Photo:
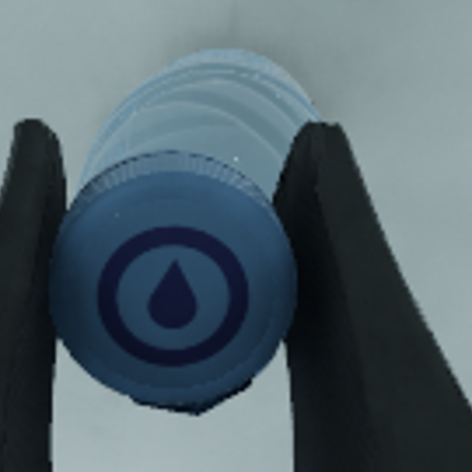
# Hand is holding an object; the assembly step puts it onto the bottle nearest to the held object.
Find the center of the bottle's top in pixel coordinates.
[178, 342]

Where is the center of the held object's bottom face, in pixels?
[170, 261]

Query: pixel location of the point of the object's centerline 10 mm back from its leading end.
[172, 288]

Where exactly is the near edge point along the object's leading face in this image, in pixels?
[198, 150]

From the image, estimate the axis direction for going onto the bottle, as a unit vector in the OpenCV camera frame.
[0.03, -0.33, 0.94]

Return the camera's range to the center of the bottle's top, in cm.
10.8 cm

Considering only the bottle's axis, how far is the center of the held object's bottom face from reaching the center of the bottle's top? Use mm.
3 mm

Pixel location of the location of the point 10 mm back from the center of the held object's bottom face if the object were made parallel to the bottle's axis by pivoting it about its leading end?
[161, 289]

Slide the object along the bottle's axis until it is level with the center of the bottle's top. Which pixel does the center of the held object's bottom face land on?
[172, 254]

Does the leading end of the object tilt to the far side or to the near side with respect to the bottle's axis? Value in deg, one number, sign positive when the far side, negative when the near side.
+3

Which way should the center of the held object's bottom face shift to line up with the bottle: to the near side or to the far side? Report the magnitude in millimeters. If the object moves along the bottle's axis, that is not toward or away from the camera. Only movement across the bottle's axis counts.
Far side, 13 mm

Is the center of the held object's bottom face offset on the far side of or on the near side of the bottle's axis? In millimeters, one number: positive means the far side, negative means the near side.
-13

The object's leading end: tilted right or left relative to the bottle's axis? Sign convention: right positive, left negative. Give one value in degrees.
-7

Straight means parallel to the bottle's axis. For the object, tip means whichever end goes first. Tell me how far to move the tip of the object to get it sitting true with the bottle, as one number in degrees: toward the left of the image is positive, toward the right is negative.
-7°

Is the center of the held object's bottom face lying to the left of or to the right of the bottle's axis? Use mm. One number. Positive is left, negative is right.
+4

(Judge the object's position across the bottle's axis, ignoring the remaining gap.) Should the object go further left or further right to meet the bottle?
right
